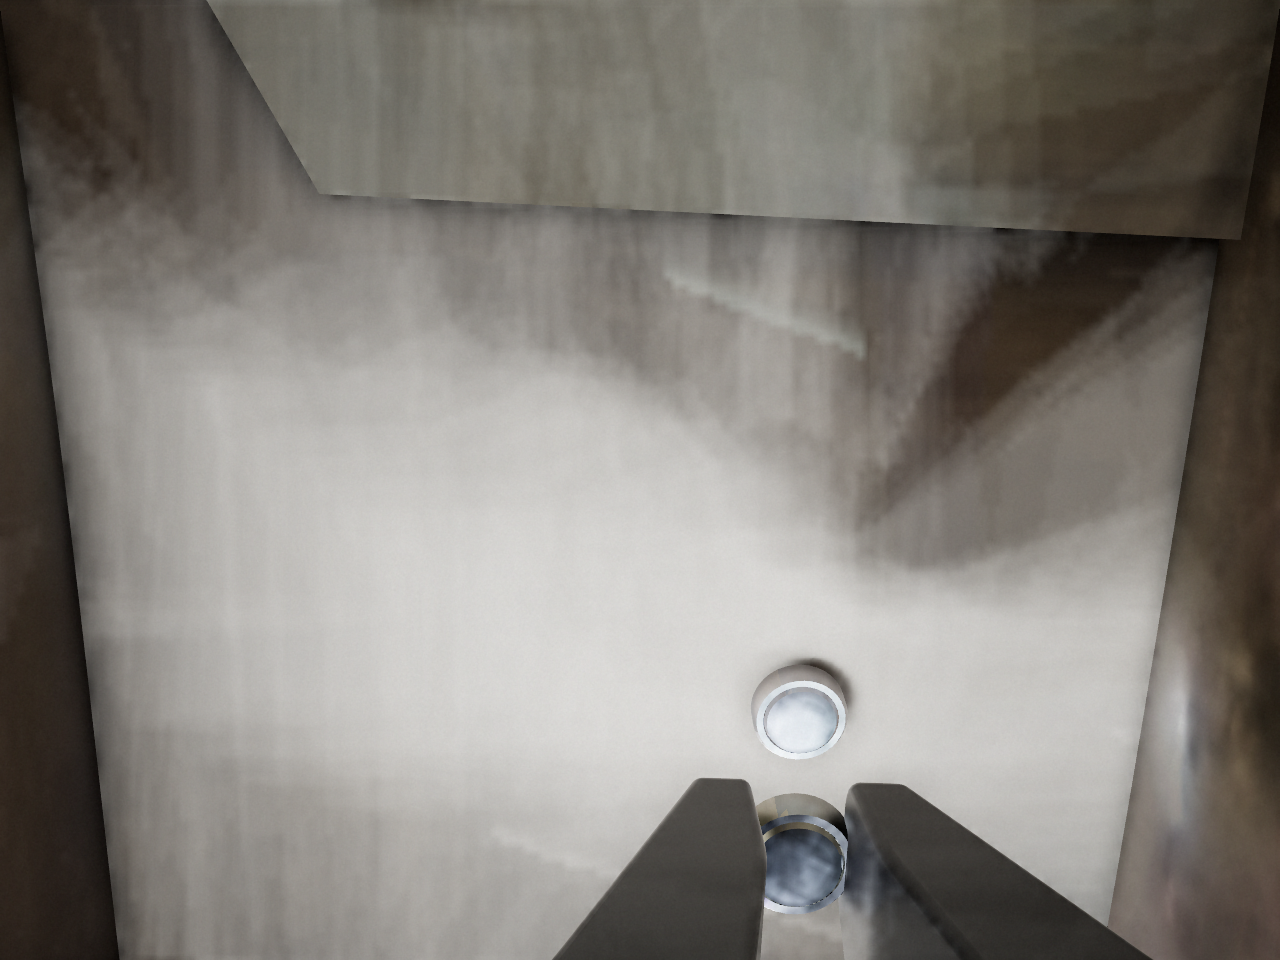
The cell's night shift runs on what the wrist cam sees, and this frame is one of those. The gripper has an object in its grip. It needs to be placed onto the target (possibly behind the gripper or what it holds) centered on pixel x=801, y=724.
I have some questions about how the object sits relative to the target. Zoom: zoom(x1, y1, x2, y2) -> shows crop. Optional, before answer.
zoom(640, 500, 1060, 920)
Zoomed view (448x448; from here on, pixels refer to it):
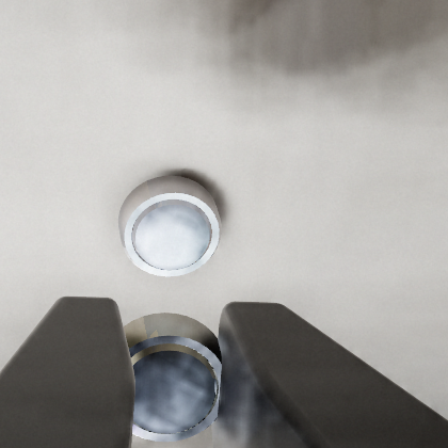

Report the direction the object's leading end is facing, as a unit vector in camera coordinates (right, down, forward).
[0.00, -0.28, 0.96]

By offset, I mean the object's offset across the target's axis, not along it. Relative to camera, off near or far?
Near

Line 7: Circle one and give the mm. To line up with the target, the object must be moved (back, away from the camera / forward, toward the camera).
Back, away from the camera, 4.7 mm

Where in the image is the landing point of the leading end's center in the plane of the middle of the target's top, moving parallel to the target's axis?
(129, 198)

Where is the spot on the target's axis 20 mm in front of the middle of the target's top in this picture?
(206, 375)

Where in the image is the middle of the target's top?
(172, 239)

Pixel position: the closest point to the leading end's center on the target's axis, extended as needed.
(215, 412)

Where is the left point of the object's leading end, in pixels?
(101, 378)

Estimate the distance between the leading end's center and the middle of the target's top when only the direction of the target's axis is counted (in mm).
24.5 mm

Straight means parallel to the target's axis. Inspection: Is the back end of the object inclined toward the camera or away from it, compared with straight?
The back end is inclined 4° toward the camera.

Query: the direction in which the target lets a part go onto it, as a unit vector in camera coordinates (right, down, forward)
[-0.02, -0.34, 0.94]

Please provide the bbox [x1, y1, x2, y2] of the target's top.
[123, 194, 221, 282]

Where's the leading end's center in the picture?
(162, 366)
